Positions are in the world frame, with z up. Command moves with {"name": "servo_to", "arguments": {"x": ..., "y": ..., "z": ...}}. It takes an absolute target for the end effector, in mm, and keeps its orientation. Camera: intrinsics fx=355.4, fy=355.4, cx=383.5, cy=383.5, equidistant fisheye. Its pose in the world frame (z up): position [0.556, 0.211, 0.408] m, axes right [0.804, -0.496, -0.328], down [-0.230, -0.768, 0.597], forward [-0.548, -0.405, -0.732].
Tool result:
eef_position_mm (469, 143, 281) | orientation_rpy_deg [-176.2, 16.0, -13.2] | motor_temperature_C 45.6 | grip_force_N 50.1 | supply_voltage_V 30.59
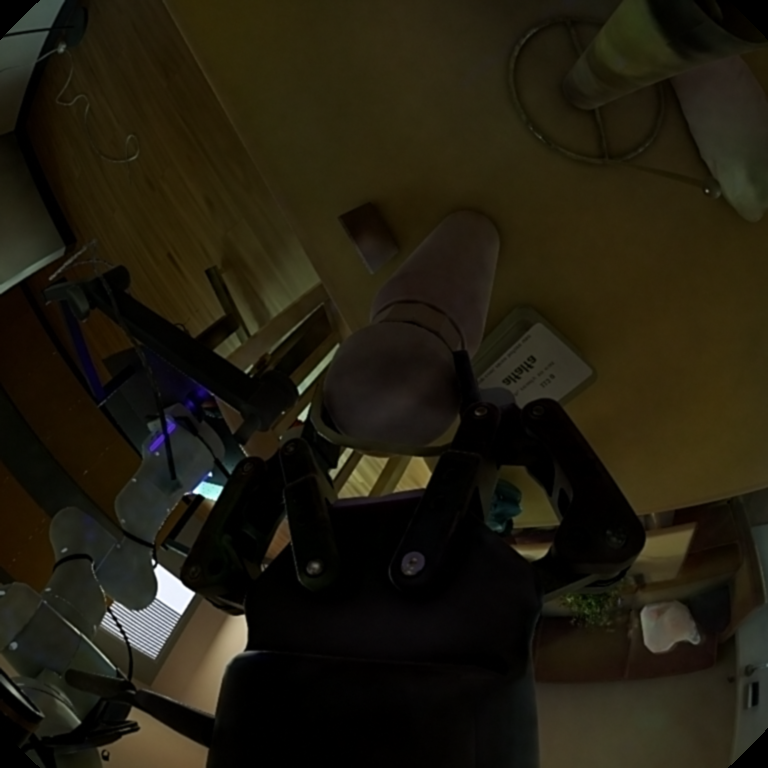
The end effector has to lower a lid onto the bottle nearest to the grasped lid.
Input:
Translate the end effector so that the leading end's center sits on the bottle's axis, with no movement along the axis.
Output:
{"name": "servo_to", "arguments": {"x": 467, "y": 139, "z": 281}}
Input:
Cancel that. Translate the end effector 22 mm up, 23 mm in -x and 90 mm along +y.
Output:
{"name": "servo_to", "arguments": {"x": 446, "y": 233, "z": 303}}
